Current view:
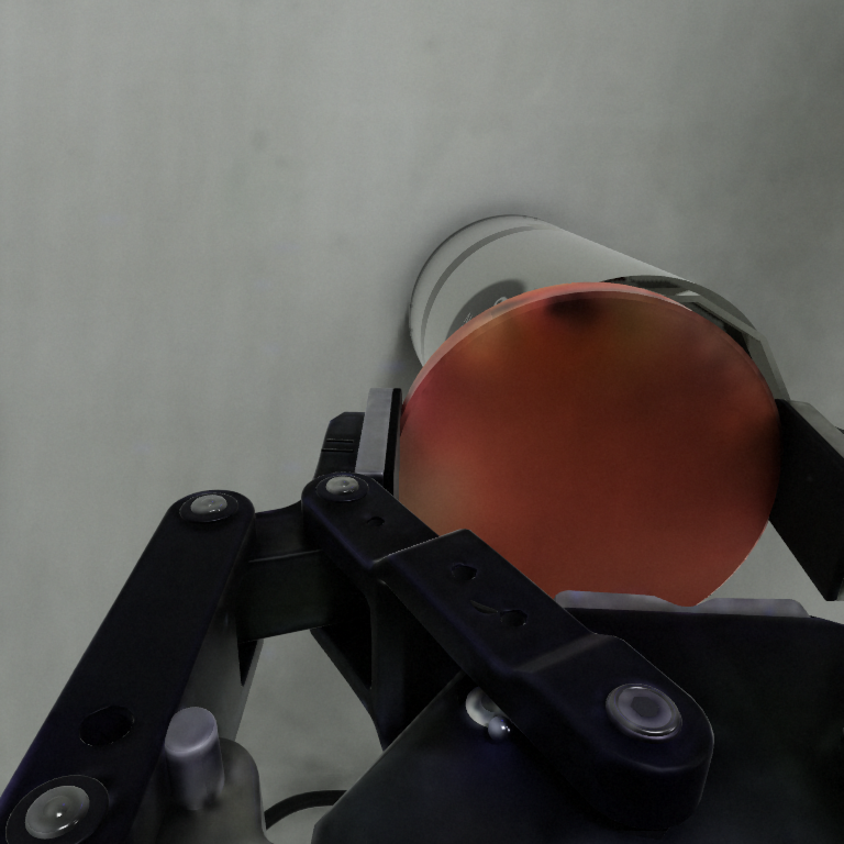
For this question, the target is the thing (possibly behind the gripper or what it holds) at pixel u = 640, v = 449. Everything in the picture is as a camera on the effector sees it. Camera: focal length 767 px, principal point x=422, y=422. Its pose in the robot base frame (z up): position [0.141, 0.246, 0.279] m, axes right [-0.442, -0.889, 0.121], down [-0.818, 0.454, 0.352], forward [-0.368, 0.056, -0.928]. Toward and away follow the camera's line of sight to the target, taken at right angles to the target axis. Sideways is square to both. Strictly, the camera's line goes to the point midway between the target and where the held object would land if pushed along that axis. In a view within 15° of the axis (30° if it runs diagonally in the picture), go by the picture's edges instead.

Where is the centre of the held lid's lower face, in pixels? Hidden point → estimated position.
x=575, y=464

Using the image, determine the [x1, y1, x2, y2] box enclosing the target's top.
[486, 294, 791, 585]

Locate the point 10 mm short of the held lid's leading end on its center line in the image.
x=584, y=486

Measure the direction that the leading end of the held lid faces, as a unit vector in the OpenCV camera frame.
[-0.01, -0.39, 0.92]

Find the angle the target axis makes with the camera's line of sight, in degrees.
32

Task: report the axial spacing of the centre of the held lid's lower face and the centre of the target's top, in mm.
7

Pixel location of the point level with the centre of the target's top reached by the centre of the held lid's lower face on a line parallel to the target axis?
x=565, y=451

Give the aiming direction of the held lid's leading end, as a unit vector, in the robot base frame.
[-0.02, -0.12, -0.99]

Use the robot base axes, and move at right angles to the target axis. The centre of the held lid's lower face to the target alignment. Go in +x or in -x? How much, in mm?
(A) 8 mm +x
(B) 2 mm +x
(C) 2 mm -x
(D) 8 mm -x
D

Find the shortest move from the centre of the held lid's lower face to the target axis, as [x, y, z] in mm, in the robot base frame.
[-8.0, -14.9, 0.0]

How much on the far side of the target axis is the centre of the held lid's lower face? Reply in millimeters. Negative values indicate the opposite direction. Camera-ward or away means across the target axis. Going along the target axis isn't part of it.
-12

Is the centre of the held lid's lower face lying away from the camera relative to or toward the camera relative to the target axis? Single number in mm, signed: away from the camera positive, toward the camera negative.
-12

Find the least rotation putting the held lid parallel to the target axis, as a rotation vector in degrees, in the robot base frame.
[7, -1, 0]
